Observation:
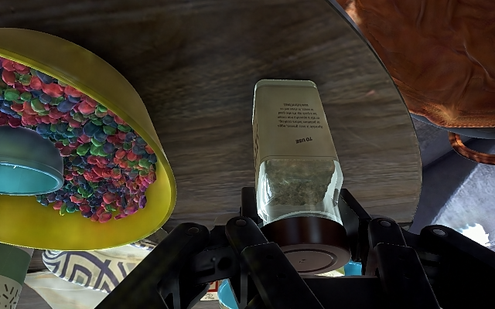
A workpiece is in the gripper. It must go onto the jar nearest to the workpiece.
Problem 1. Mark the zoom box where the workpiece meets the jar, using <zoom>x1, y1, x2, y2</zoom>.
<zoom>200, 149, 360, 309</zoom>
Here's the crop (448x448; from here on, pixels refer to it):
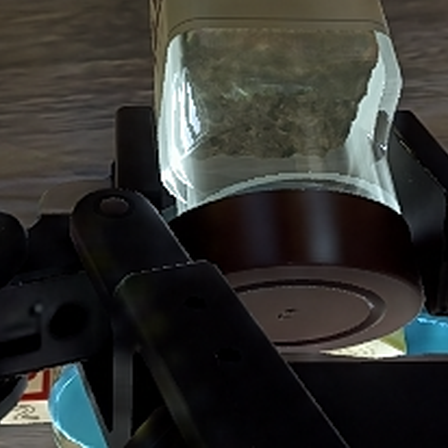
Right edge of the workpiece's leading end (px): (410, 235)
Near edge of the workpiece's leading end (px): (269, 188)
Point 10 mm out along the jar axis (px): (297, 285)
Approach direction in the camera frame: [-0.02, -0.74, 0.68]
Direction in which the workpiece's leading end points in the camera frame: [0.00, -0.78, 0.62]
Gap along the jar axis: 0.21 cm
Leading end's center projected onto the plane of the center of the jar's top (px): (277, 234)
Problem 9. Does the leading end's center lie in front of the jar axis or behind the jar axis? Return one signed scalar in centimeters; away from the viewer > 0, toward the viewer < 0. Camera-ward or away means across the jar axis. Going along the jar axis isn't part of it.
0.07
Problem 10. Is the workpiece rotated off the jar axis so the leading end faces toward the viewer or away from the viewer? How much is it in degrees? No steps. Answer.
Toward, 3.9°
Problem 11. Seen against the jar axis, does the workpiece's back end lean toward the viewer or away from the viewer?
Away
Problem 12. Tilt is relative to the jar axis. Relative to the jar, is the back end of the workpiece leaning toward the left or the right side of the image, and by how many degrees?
Toward the left side, 2.0 degrees
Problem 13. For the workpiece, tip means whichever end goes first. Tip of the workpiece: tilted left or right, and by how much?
Right by 2.0°
